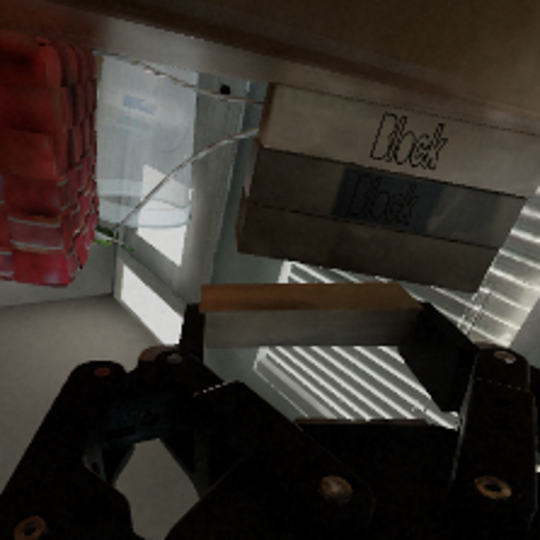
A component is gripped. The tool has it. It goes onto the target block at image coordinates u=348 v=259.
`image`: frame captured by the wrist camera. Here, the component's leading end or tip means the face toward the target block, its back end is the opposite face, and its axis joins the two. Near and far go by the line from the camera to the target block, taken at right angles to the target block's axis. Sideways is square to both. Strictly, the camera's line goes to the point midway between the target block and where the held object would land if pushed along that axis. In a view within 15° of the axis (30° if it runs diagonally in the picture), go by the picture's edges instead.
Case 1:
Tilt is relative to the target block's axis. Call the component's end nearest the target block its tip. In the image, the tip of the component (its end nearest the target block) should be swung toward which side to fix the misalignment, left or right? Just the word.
right
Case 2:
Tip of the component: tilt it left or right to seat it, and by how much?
Right by 11.3°
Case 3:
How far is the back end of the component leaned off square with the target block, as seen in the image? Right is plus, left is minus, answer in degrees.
11.3°
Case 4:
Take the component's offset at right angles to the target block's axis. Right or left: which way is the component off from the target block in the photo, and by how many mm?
Left, 10.1 mm
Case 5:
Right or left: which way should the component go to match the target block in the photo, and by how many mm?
Right, 10.1 mm
